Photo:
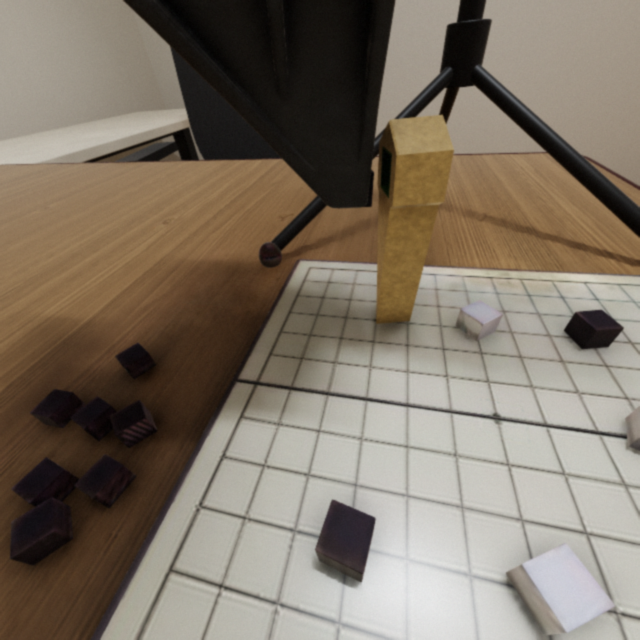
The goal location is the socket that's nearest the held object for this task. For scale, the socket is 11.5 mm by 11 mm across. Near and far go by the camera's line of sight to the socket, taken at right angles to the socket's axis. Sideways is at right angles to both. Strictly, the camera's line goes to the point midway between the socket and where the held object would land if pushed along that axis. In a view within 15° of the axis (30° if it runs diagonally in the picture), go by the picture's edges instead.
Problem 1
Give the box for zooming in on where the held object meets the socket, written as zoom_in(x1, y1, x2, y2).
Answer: zoom_in(320, 130, 440, 250)
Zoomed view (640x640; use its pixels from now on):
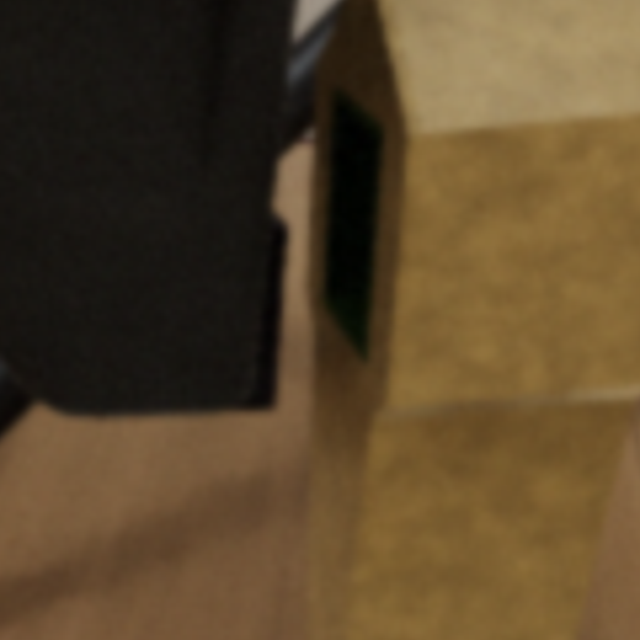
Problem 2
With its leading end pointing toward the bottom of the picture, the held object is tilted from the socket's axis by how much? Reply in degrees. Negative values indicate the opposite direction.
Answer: +2
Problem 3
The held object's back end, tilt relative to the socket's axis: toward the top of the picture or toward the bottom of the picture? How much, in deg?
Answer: 2° up
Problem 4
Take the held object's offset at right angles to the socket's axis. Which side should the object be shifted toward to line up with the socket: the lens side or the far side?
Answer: the lens side
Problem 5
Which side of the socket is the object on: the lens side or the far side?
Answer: the far side
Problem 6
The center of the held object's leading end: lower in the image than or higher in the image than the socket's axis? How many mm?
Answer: 3.5 mm lower
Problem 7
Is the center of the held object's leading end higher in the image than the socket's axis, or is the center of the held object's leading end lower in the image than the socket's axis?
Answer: lower
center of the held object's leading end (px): (267,295)
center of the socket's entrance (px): (350,223)
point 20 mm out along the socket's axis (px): (12,254)
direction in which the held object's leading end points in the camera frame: [1.00, -0.06, 0.01]
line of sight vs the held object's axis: 80°
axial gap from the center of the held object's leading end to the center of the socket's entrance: 4.4 mm
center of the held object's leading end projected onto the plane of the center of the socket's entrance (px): (337,289)
